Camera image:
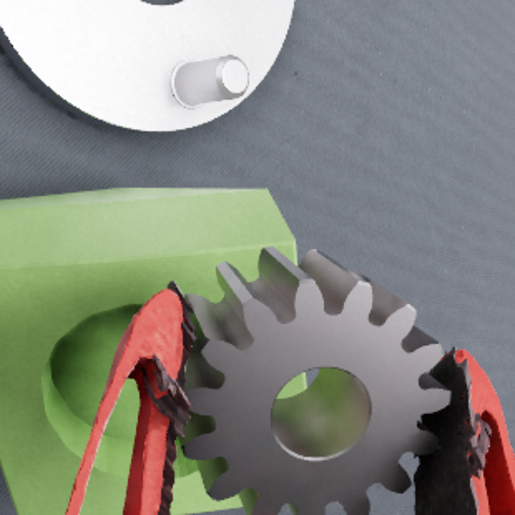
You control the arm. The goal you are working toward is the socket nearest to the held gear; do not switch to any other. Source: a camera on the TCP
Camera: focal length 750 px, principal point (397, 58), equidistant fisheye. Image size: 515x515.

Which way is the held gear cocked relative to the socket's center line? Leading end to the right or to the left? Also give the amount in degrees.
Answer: left, 5°
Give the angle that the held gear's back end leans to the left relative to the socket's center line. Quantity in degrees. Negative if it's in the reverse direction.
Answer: -5
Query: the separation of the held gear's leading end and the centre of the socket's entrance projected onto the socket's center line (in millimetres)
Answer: 28.5 mm
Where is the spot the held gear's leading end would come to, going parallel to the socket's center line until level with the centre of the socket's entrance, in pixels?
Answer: (257, 295)
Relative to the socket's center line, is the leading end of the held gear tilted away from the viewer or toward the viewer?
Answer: away
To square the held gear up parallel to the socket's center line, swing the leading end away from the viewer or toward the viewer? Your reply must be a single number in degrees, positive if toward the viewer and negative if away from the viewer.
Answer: 9
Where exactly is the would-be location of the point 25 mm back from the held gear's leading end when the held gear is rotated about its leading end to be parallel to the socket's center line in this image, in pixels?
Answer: (310, 437)
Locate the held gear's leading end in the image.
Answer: (280, 359)
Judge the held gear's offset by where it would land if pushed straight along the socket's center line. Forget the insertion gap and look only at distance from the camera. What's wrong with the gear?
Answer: Too close to the camera.
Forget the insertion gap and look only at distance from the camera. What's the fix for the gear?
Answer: Move it away from the camera.
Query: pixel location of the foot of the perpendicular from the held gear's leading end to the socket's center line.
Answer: (151, 476)
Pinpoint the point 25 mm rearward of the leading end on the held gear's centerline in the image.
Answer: (320, 413)
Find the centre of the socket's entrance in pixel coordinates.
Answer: (147, 399)
